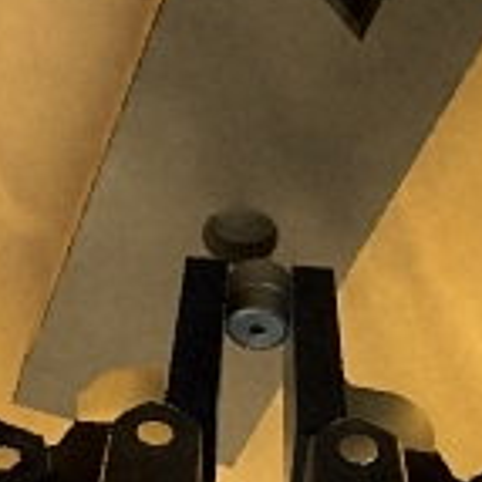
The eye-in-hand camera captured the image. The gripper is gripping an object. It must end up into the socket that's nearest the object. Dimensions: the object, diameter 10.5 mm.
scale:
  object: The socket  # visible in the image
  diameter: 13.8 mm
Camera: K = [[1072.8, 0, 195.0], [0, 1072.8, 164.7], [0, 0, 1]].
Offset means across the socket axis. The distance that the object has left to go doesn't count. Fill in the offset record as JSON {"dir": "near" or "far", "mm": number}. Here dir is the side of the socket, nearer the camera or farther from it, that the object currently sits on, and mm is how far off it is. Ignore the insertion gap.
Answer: {"dir": "near", "mm": 6.4}
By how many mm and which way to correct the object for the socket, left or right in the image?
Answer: 3.9 mm left
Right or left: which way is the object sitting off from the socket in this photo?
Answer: right
